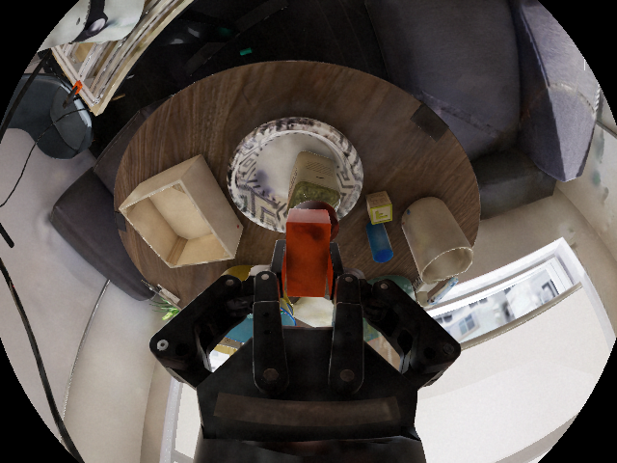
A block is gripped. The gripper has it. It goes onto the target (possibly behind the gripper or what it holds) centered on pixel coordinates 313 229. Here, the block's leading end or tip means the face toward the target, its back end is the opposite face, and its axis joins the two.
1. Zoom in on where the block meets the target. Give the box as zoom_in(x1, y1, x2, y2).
zoom_in(250, 200, 360, 310)
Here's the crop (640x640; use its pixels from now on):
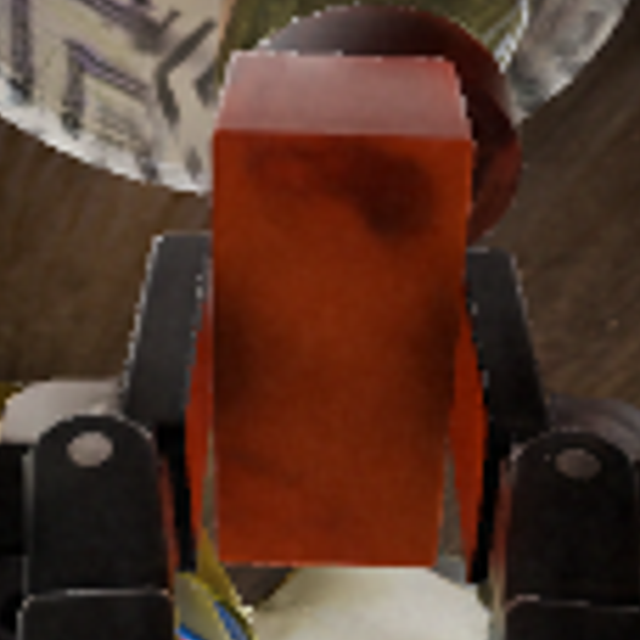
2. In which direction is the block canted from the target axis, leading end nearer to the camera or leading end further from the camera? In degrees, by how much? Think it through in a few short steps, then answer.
Leading end at (334, 261)
20 mm back along its center line: (333, 335)
If it were straight, that would be at (333, 378)
The difference has a component of 34.8 px nearer to the camera
At about 5.02 px/mm, that's 34.8 / 5.02 = 6.9 mm
Its back end leans asin(6.9 / 20) = 20° that way, so its leading end points further from the camera
So: Further, 20°
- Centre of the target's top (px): (373, 175)
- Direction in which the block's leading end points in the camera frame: [0.00, -0.40, 0.92]
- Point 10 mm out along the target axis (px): (374, 224)
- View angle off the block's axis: 27°
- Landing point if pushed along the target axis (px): (335, 175)
